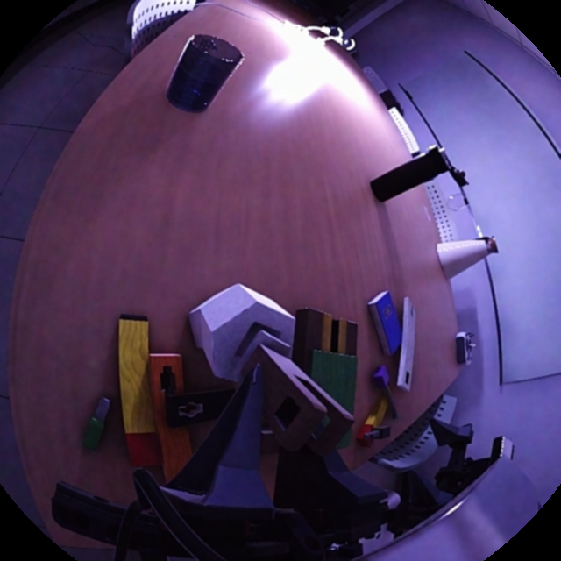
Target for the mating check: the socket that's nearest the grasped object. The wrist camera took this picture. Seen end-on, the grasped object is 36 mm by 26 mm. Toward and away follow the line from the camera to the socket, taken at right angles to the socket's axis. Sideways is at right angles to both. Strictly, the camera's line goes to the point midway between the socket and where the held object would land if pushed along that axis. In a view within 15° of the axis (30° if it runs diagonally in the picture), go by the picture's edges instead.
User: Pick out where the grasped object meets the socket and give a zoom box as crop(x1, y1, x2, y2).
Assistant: crop(170, 250, 380, 460)
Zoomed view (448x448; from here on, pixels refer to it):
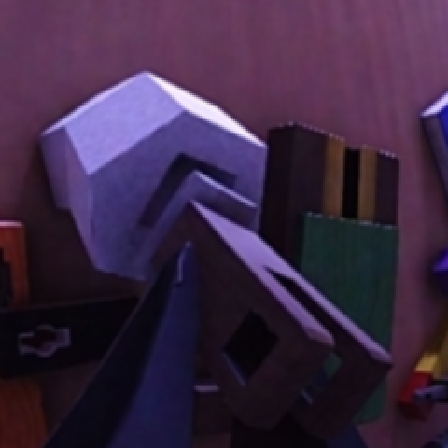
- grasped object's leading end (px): [193, 234]
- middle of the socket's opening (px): [183, 209]
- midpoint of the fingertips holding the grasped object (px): [224, 271]
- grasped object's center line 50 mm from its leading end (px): [259, 317]
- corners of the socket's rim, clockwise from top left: [178, 151], [239, 176], [187, 260], [124, 243]
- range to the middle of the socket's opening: 17.7 cm
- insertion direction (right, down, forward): [-0.47, -0.28, 0.84]
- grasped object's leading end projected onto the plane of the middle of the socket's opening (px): [173, 207]
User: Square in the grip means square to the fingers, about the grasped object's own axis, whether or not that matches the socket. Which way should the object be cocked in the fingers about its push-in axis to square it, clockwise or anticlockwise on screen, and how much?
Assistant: anticlockwise, 6°
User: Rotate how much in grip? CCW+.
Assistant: +6°
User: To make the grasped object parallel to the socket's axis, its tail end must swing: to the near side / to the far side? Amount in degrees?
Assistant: far side, 13°
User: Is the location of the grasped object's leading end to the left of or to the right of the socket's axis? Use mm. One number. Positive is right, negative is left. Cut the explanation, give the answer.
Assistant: -2
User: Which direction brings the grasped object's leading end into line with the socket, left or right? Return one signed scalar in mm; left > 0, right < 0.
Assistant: -2
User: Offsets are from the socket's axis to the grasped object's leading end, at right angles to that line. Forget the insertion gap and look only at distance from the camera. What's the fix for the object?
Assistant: Move it away from the camera.
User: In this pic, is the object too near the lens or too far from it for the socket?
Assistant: Too near
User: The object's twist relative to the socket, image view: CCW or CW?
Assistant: CW
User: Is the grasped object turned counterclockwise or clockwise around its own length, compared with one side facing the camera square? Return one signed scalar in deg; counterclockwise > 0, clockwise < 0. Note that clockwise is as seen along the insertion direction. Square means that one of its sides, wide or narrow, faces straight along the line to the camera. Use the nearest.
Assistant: +23
